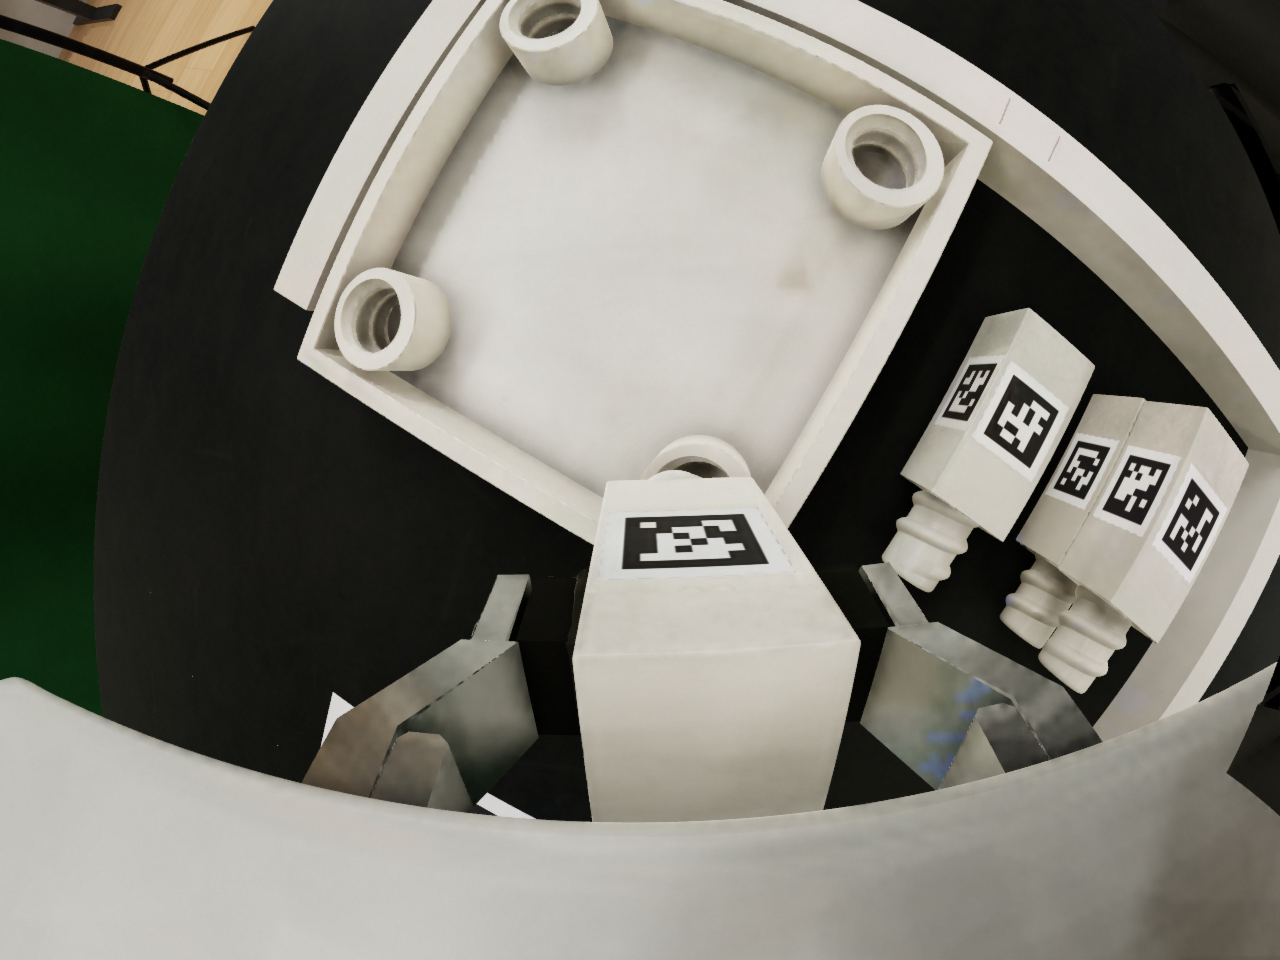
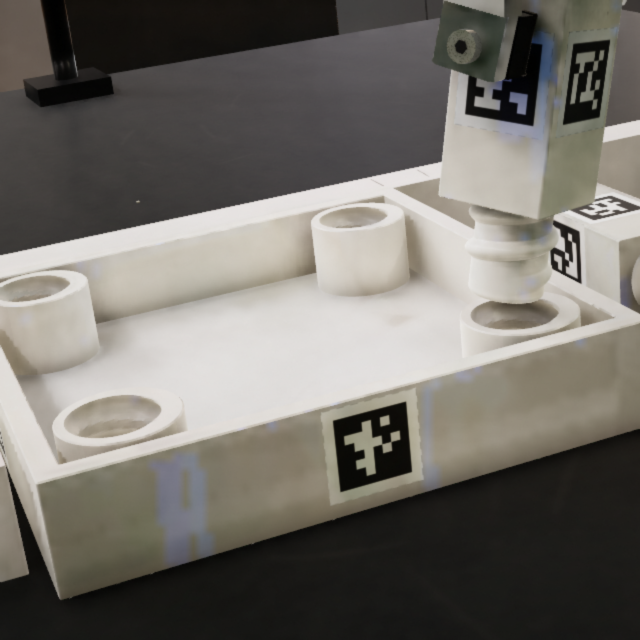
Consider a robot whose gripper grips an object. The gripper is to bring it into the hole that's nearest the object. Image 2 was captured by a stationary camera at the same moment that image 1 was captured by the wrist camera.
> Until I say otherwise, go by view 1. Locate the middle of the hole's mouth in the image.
(692, 500)
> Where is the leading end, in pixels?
(673, 506)
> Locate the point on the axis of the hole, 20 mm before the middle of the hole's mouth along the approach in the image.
(687, 518)
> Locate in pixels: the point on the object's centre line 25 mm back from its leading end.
(680, 545)
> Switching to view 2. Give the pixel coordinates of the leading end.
(505, 293)
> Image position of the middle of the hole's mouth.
(514, 312)
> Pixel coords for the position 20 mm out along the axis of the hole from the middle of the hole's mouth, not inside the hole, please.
(510, 242)
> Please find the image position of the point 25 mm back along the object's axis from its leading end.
(516, 202)
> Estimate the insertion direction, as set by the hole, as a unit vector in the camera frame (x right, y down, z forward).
[0.11, 0.93, 0.36]
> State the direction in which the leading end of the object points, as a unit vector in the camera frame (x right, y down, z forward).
[-0.07, 0.94, 0.32]
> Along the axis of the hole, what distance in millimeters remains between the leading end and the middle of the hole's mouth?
7.1 mm
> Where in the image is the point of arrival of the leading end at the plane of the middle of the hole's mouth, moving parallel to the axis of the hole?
(506, 318)
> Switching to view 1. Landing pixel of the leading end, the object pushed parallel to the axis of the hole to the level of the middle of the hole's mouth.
(675, 500)
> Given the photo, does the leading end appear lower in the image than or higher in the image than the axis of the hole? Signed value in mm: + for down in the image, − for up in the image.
0.3
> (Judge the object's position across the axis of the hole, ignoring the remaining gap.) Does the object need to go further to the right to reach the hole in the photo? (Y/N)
Y
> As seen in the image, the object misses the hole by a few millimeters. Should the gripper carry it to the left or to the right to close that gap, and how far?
To the right, 4.5 mm
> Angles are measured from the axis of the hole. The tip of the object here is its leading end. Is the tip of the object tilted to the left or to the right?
The tip is tilted to the left.
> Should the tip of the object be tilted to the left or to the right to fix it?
The tip should be tilted to the right.
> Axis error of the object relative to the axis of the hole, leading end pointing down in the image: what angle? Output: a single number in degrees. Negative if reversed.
-6
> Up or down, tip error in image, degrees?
Up 6°
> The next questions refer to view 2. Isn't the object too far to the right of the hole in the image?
No
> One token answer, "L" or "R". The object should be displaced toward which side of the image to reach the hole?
R
